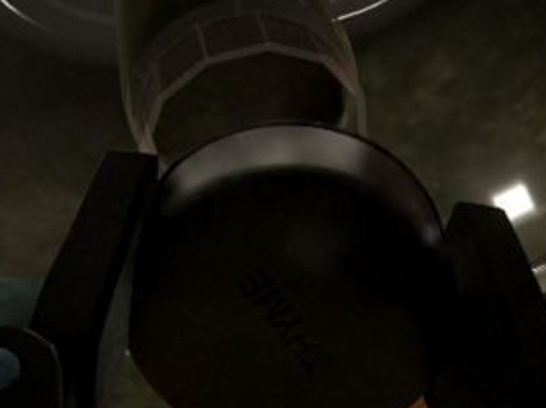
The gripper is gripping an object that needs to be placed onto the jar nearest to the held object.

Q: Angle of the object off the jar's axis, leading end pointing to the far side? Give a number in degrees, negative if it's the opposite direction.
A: 19
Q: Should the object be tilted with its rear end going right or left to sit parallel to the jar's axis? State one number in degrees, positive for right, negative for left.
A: 9
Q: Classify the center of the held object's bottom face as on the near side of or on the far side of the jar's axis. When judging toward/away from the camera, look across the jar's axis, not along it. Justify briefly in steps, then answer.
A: Leading end at (288, 264), jar at (256, 145)
Gap along the axis ≈ 22.5 mm
Pushed straight on, it lands at (259, 165)
Its miss has a component of 20.8 px to the far side
Scale that way ≈ 4.63 px/mm
Offset = 20.8 / 4.63 = 4.5 mm
So: Far side
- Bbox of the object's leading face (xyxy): [134, 119, 445, 386]
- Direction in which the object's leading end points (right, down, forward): [0.05, -0.42, 0.91]
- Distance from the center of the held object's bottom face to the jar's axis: 4.5 mm
